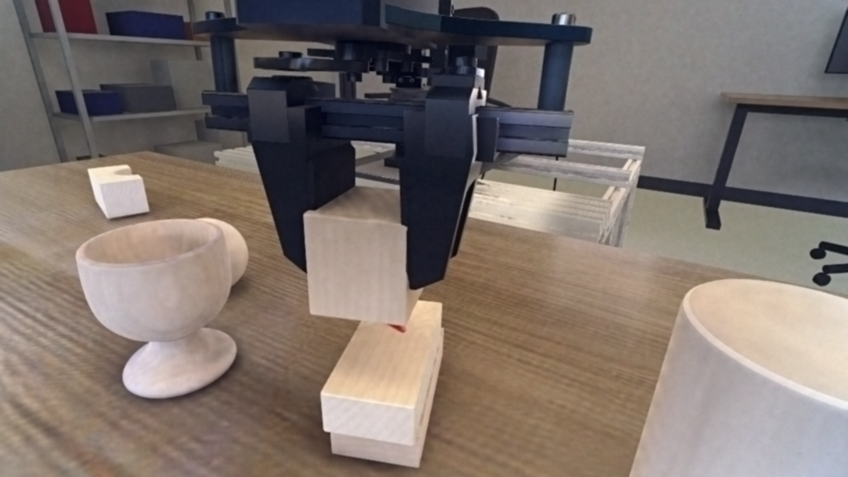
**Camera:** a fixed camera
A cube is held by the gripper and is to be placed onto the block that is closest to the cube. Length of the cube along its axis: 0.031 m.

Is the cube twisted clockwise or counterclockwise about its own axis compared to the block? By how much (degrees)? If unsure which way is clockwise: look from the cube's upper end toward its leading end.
clockwise, 3°
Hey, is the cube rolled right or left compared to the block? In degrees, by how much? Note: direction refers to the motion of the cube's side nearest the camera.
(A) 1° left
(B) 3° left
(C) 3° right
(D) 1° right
B
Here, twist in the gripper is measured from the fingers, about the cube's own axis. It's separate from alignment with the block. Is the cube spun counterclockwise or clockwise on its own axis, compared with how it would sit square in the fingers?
counterclockwise
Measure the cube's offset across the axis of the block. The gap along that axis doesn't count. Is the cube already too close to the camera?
Yes
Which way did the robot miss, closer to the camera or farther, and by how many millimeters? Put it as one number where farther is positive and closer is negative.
-9.0 mm
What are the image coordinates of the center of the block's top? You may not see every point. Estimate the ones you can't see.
[391, 339]
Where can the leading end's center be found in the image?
[373, 296]
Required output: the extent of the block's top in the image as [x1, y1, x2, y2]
[318, 294, 443, 407]
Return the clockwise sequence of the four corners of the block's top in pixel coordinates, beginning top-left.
[375, 294], [443, 302], [415, 407], [318, 392]
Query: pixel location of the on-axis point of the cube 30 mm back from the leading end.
[371, 205]
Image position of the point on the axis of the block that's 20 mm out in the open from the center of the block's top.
[391, 290]
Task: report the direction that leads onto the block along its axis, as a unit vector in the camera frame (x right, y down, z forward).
[-0.03, 0.93, 0.38]
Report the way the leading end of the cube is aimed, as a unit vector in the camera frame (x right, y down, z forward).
[-0.02, 0.93, 0.38]
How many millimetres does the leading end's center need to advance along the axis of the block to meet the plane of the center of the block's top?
23.2 mm
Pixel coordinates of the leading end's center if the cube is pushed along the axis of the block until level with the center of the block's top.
[374, 356]
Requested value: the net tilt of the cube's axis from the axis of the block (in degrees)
0°
